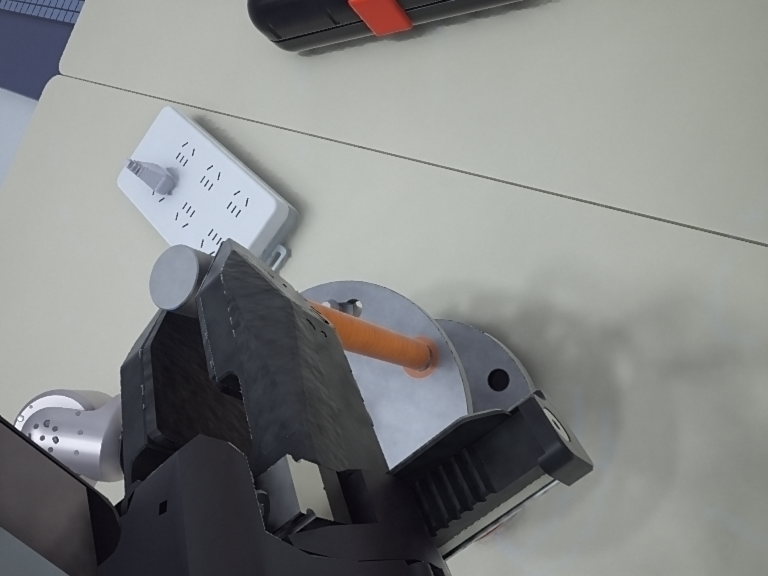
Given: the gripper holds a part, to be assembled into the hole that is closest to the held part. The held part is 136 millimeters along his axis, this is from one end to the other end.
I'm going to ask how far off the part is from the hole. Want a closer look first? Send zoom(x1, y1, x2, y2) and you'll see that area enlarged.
zoom(360, 310, 460, 410)
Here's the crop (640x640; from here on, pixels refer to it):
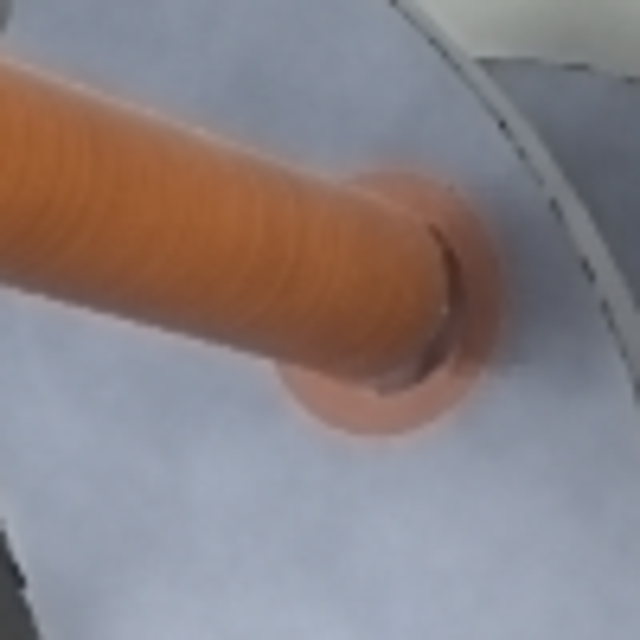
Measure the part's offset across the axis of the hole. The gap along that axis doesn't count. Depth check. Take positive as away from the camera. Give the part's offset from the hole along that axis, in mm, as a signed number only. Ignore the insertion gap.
-2.8
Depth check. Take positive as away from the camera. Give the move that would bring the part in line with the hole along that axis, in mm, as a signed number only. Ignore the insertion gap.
+2.8
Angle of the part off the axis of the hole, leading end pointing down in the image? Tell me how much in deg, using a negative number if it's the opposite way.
1
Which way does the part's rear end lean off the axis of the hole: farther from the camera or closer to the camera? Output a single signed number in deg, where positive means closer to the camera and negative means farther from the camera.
0
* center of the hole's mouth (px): x=380, y=302
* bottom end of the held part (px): x=388, y=297
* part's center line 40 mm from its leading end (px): x=88, y=200
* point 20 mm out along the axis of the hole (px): x=242, y=262
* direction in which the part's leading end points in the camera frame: [0.48, 0.23, 0.85]
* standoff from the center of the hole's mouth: 4.7 mm
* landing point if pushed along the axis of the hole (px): x=419, y=306
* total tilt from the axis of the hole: 1°
